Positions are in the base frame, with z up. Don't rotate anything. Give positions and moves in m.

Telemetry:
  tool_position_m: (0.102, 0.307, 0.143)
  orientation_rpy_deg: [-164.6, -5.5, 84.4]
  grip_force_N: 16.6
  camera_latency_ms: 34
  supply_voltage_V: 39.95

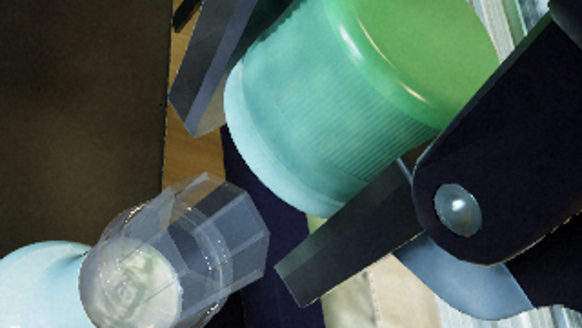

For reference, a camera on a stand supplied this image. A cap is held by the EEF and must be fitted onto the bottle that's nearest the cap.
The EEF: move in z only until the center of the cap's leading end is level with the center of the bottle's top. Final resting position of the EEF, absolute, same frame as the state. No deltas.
(0.102, 0.307, 0.118)
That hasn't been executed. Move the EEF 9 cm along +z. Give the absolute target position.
(0.102, 0.307, 0.233)
